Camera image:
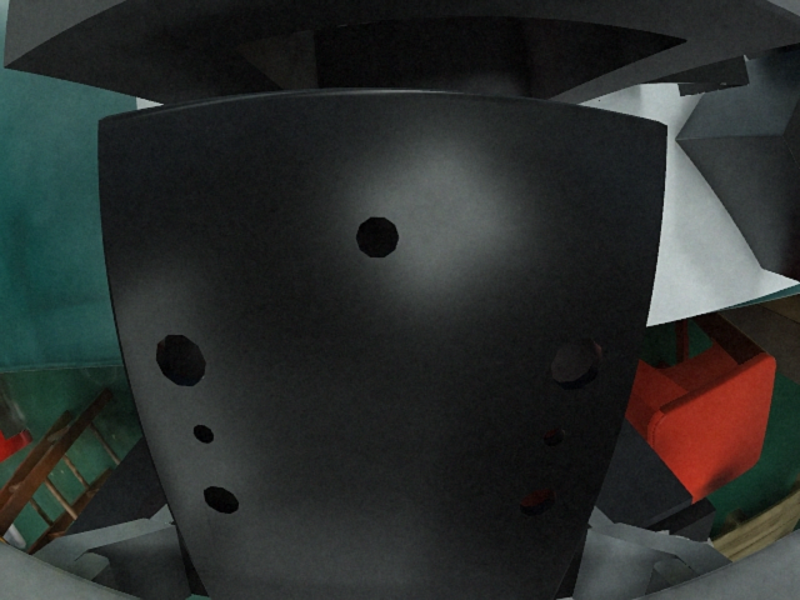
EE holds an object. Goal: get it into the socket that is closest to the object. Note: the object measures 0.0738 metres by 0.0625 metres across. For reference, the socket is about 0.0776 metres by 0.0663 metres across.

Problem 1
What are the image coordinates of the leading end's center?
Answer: (383, 131)

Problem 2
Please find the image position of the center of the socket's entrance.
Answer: (447, 81)

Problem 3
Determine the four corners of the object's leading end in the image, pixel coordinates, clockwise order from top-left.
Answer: (93, 116), (672, 122), (499, 152), (270, 150)

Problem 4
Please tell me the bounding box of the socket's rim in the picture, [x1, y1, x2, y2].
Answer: [230, 40, 691, 121]

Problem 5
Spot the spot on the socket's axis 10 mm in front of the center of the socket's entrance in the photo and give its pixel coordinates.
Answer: (452, 125)

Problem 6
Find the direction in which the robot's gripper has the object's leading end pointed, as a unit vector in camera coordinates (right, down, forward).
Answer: [0.02, -0.96, -0.28]

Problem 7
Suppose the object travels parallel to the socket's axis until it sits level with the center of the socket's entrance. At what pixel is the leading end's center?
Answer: (376, 69)

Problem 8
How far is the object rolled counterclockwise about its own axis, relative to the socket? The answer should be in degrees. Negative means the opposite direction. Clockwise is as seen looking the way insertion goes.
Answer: -0.2

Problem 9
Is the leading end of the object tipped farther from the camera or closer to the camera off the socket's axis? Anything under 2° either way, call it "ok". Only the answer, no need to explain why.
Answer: ok

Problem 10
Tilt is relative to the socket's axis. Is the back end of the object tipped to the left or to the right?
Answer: left

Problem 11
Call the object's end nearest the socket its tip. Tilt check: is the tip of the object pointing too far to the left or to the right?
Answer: right

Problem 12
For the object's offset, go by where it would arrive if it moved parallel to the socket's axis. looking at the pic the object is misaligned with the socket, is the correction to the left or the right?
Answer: to the right

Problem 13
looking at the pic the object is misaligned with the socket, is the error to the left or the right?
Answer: to the left

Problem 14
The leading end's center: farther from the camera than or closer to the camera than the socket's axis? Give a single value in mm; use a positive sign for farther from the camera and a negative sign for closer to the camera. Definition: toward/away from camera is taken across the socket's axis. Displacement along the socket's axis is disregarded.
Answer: -16.1

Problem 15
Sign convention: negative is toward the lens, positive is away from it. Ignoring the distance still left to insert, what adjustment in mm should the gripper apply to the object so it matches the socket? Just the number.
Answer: 16.1

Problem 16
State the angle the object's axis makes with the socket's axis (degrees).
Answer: 6.8
